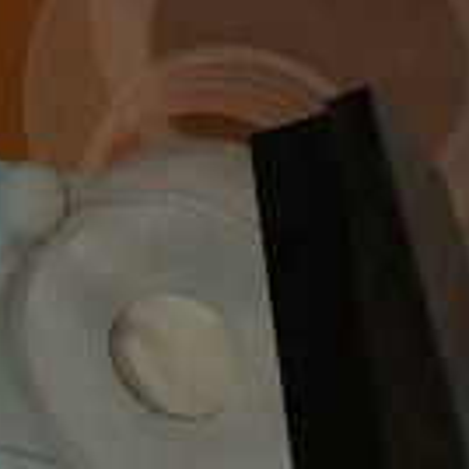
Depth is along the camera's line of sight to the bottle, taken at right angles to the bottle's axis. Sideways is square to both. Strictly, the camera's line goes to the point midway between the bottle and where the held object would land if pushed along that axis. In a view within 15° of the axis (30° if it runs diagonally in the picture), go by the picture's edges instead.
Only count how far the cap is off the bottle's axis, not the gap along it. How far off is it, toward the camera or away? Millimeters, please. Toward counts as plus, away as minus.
-1.9 mm
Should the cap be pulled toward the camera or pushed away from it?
pulled
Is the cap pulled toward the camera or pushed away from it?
pushed
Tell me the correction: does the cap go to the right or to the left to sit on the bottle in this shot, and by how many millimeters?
To the left, 2.9 millimeters
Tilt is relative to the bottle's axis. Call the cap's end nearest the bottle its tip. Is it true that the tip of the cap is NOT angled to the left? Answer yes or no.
yes
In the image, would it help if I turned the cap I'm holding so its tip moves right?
No
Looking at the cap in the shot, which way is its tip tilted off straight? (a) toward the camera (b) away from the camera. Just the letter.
b
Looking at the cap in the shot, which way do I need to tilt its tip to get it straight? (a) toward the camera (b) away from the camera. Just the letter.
a
